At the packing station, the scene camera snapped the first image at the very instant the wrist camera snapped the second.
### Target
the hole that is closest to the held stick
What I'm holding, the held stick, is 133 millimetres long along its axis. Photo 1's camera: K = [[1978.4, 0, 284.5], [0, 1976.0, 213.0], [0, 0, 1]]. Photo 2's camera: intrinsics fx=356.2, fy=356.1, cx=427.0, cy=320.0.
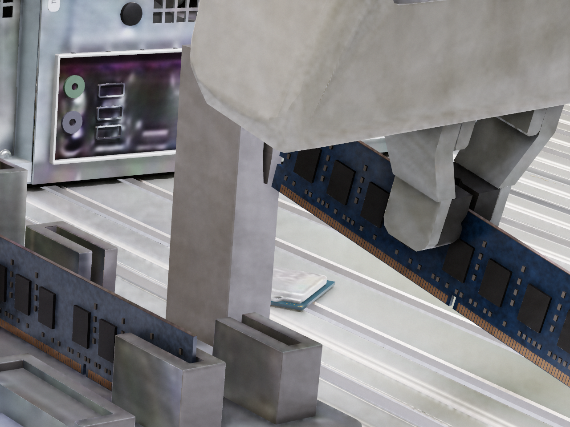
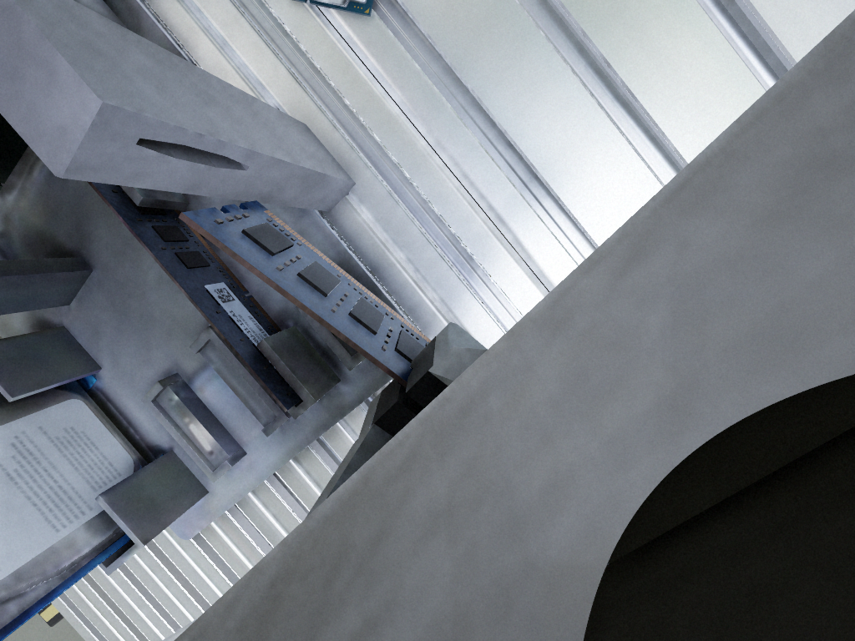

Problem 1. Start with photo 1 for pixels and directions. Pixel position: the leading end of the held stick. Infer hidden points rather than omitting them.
[283, 143]
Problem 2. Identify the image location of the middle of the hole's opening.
[268, 138]
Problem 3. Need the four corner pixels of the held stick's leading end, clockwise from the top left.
[293, 100], [296, 100], [274, 186], [271, 186]
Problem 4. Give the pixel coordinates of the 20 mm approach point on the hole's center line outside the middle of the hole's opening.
[308, 152]
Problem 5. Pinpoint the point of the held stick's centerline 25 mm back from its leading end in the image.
[338, 179]
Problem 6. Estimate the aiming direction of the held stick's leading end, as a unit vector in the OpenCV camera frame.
[-0.67, -0.45, 0.59]
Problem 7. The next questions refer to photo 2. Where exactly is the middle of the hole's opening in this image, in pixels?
[202, 157]
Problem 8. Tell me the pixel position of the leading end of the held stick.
[223, 207]
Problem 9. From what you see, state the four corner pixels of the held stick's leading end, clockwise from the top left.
[181, 212], [256, 200], [254, 204], [178, 217]
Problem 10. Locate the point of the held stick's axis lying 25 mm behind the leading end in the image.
[311, 275]
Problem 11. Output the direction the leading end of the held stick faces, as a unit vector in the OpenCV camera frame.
[-0.76, -0.62, -0.21]
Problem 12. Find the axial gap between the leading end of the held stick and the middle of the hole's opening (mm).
12.1
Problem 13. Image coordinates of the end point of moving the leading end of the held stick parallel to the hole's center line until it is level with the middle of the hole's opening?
[189, 168]
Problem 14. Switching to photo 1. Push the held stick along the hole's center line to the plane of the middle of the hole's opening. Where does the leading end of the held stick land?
[259, 135]
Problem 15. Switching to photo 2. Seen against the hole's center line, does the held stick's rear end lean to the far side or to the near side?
far side
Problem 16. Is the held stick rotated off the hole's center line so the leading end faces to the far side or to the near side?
near side
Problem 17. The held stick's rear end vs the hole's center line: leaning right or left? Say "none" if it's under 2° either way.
right
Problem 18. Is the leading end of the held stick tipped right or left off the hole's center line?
left
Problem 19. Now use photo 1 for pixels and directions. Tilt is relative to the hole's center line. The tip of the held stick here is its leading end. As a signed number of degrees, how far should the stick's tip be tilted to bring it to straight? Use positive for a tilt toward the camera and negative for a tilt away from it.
-11°
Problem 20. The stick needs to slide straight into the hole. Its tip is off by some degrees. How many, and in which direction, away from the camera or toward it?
11 degrees, toward the camera.
